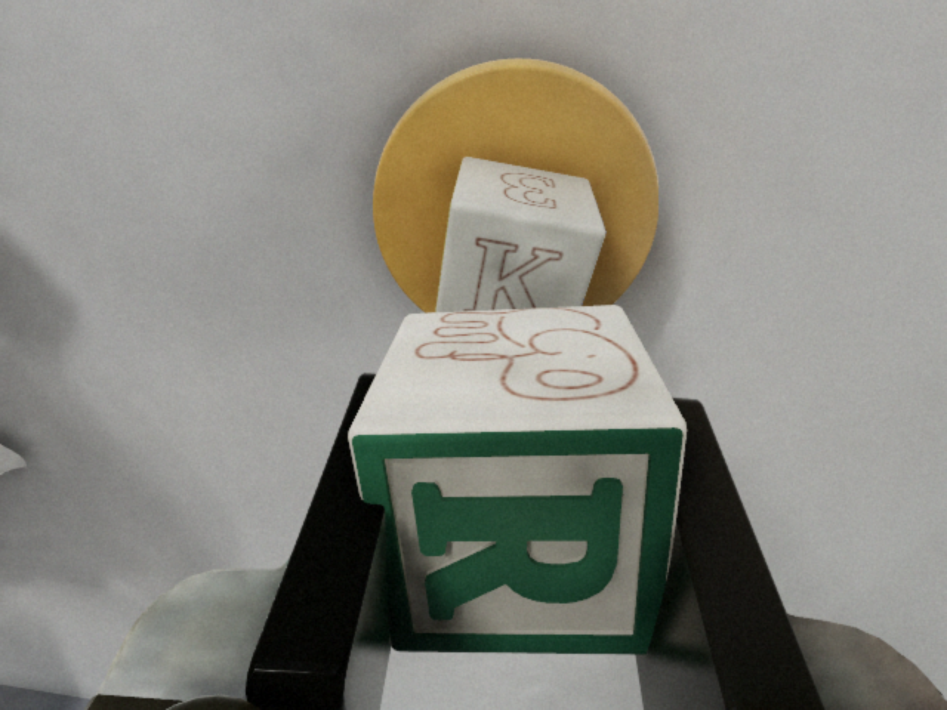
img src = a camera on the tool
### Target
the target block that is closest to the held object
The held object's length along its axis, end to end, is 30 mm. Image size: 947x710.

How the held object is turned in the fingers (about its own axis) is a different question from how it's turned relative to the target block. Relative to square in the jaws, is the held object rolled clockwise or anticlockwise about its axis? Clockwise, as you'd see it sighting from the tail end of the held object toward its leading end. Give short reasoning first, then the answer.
Across its leading end, its midline runs from (416,404) to (617,398)
Square in the fingers, that would run from (415,393) to (616,408)
So it's rolled about 7° anticlockwise
Answer: anticlockwise
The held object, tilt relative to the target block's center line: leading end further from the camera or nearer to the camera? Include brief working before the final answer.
If it were straight, the held object would be seen about 42° from end-on
It's seen about 30° from end-on
Its tail end leans 42 - 30 = 12° nearer to the camera, so its leading end points further from the camera
Answer: further
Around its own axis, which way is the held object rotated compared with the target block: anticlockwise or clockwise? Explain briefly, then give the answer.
Across its leading end, its midline runs from (416,404) to (617,398)
Matched to the target block, that would run from (416,383) to (613,419)
So it's rolled about 14° anticlockwise
Answer: anticlockwise
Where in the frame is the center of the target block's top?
(513,286)
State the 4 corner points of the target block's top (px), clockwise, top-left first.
(449,201), (609,230), (566,356), (431,333)
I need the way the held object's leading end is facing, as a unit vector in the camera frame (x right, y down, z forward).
[0.06, -0.43, 0.90]
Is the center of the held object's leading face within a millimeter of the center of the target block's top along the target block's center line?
no
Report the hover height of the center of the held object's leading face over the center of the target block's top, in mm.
35.5
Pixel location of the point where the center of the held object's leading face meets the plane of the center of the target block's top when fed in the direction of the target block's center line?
(515,285)
